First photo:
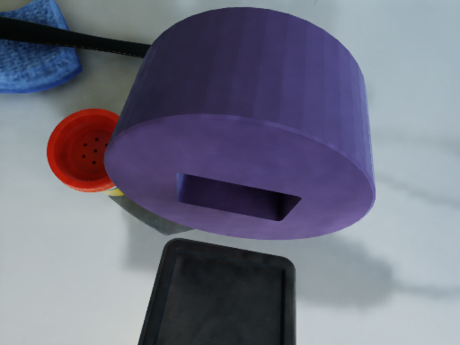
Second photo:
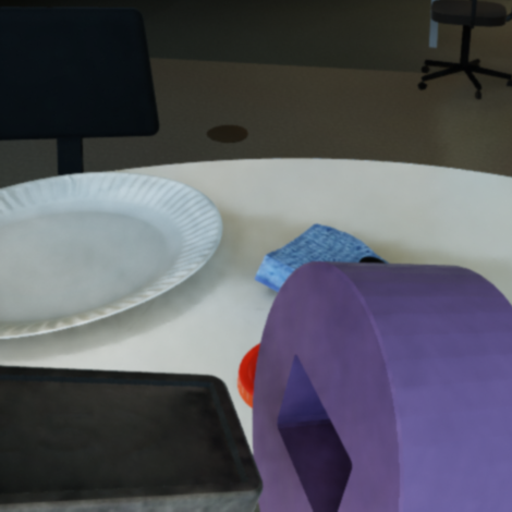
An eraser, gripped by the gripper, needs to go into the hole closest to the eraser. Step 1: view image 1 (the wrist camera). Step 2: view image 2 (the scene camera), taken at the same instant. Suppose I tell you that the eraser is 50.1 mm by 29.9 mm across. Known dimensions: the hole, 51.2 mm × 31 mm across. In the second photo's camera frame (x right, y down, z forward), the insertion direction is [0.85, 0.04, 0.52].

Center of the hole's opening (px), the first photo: [234, 199]
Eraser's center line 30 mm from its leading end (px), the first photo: [216, 340]
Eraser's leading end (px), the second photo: [229, 466]
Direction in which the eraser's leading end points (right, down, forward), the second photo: [0.81, 0.14, 0.58]
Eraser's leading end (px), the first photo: [227, 258]
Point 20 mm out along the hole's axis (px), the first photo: [227, 244]
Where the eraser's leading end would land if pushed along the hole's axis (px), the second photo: [307, 456]
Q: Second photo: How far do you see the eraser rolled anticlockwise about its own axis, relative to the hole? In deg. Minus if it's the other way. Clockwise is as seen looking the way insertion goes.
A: 0
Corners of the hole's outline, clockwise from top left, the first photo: [176, 172], [303, 197], [280, 221], [177, 201]
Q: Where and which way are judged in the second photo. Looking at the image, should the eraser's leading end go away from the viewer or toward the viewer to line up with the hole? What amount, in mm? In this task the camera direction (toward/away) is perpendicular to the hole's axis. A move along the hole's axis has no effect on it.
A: Toward, 3 mm
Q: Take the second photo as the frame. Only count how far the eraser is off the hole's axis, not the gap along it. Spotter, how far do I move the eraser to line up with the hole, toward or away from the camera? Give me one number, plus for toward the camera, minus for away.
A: +3 mm
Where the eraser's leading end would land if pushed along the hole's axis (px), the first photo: [235, 204]
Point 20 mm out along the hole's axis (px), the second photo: [247, 449]
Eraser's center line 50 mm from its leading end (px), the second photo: [39, 472]
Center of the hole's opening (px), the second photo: [310, 442]
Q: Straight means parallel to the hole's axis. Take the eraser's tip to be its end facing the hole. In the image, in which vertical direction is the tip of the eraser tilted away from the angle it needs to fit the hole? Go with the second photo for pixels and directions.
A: Down
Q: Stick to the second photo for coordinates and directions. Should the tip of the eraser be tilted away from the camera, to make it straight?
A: No
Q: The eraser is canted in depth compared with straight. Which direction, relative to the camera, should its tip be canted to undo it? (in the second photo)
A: Toward the camera
